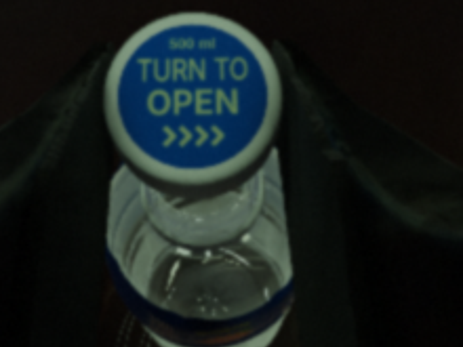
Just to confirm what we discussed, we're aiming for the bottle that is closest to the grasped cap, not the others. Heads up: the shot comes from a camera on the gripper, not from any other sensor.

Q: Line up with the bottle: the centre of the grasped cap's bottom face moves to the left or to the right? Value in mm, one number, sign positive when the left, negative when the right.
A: +0.3
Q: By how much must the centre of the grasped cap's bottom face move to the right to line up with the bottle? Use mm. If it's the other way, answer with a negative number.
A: -0.3
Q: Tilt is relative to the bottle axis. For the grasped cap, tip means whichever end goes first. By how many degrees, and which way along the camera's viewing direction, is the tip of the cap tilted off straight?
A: 10° away from the camera
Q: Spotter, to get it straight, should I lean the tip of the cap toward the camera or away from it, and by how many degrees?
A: Toward the camera, 10°
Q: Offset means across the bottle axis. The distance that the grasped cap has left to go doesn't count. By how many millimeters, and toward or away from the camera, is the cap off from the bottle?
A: 2.3 mm toward the camera.
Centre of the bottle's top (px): (199,167)
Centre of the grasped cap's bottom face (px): (194,115)
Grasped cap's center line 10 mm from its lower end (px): (193,102)
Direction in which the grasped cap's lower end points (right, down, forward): [0.06, 0.39, 0.92]
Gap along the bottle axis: 35.7 mm
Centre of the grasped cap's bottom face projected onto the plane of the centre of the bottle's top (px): (202,177)
